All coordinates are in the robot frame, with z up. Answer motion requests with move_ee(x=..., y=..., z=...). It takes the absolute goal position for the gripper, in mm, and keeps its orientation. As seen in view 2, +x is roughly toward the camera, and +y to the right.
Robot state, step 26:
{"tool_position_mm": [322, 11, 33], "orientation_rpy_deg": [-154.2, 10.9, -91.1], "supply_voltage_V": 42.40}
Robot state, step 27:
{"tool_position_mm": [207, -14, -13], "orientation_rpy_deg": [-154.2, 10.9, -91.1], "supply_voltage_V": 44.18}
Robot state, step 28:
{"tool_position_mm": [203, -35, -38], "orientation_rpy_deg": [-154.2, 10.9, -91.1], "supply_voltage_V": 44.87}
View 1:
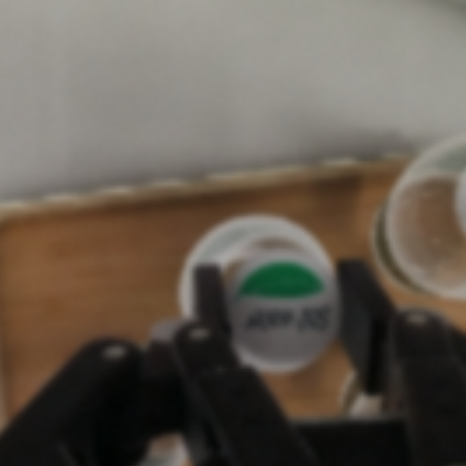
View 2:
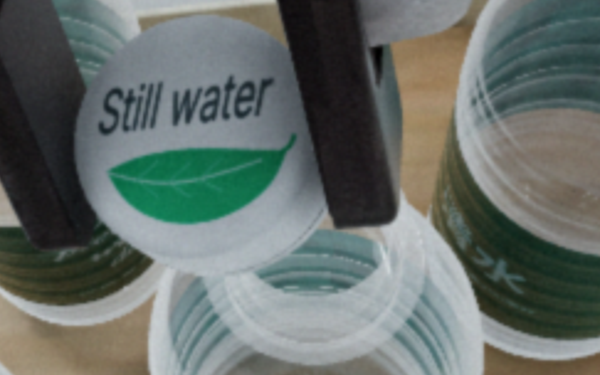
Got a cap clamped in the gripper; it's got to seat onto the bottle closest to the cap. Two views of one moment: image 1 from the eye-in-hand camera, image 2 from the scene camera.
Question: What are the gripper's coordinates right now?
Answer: [203, -35, -38]

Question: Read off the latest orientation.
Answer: [-154.2, 10.9, -91.1]

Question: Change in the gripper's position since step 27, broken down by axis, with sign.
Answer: [-4, -21, -25]

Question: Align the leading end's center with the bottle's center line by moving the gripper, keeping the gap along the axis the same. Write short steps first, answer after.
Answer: Now at [203, -35, -38]
Move by [7, 12, 0]
x: 203 + 7 = 210
y: -35 + 12 = -23
z: -38 + 0 = -38
So: move_ee(x=210, y=-23, z=-38)
